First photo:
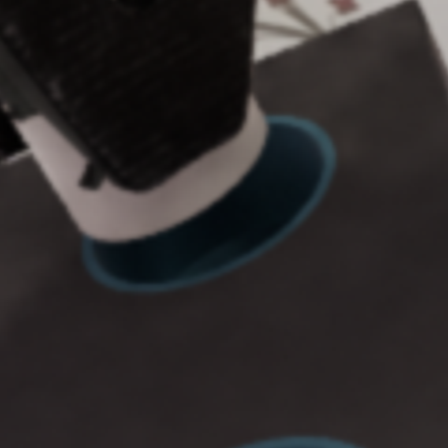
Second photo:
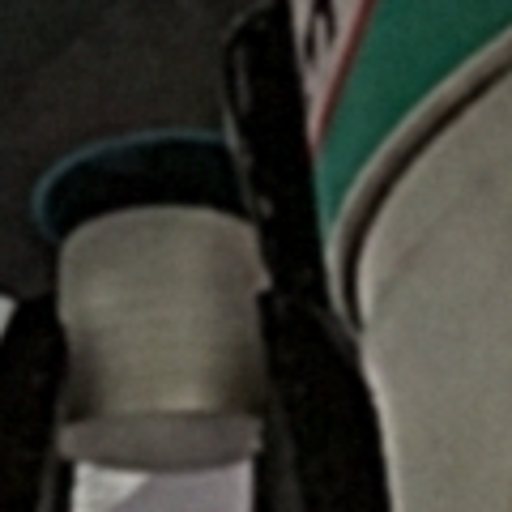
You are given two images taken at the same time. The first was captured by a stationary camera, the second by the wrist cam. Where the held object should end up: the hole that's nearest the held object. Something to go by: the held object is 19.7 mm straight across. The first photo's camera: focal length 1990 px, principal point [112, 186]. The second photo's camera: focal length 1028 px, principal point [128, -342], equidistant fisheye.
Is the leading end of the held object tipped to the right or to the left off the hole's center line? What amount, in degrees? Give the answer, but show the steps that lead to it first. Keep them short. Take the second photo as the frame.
Leading end at [164, 255]
20 mm back along its center line: [167, 442]
If it were straight, that would be at [181, 439]
The difference has a component of 14.4 px to the left
At about 11.7 px/mm, that's 14.4 / 11.7 = 1.2 mm
Its tail end leans asin(1.2 / 20) = 3° that way, so its leading end points to the right
=> 3° right
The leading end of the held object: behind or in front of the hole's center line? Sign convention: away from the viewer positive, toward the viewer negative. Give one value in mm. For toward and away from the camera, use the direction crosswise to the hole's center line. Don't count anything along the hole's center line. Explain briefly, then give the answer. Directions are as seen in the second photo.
The second photo: leading end at [164, 255], hole at [162, 206]
The first photo: leading end at [171, 171], hole at [206, 200]
Let g be the gap along the axis, d the offset away from the second photo's camera, and s the offset to the right in the second photo
s ≈ -0.3 mm
In the second photo it looks 5.0 mm out along the axis: 0.84 g + 0.54 d = 5.0
In the first photo it looks -1.7 mm across the axis (right is positive): -0.85 d + 0.53 s = -1.7
Solving: g = 4.8 mm, d = 1.8 mm
=> 1.8
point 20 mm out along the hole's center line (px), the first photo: [116, 27]
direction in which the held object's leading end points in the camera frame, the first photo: [0.47, 0.77, 0.44]
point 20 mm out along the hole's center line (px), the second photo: [179, 384]
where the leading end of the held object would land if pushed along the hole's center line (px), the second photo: [160, 215]
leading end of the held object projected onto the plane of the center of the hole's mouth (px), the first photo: [192, 211]
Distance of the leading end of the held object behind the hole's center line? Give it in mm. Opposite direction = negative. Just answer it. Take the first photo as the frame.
-0.7
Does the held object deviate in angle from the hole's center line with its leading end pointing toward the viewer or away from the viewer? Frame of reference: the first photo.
toward
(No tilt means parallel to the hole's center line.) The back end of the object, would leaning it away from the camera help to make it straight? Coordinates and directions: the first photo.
No
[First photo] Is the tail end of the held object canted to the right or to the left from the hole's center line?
left
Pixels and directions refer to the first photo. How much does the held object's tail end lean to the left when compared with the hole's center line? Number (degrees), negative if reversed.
3
